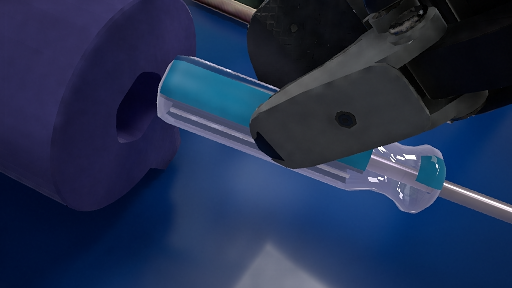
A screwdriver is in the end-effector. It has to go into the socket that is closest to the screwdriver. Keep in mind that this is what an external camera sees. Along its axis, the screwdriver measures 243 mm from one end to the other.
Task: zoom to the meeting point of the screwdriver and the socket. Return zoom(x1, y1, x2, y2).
zoom(40, 0, 280, 240)
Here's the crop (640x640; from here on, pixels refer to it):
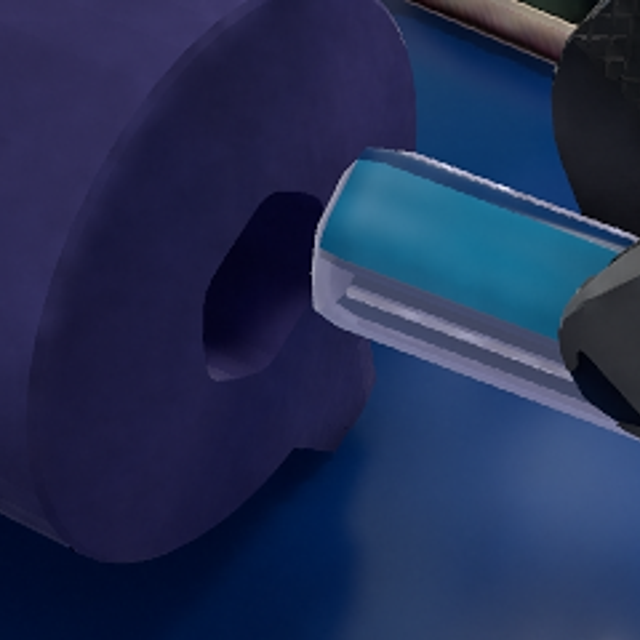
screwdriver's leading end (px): (336, 224)
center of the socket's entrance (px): (267, 287)
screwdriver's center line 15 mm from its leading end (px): (455, 268)
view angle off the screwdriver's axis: 74°
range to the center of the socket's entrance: 12.5 cm
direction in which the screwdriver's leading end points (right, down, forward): [-0.94, -0.35, 0.01]
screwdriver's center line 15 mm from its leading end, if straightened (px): (448, 273)
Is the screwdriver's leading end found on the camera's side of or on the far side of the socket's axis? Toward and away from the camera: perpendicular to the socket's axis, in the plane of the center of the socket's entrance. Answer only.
far side
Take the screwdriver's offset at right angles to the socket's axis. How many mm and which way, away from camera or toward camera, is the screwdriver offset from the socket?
1.9 mm away from the camera.
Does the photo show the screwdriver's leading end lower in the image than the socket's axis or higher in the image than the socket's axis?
higher
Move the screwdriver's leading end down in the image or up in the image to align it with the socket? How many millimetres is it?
10.0 mm down
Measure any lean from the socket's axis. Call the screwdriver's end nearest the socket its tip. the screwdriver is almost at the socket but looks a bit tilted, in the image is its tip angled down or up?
its tip is angled down.
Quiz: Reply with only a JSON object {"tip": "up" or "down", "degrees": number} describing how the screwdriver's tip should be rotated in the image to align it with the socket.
{"tip": "up", "degrees": 3}
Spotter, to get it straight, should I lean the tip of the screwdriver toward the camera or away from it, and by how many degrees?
Away from the camera, 8°
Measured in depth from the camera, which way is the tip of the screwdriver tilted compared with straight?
Toward the camera
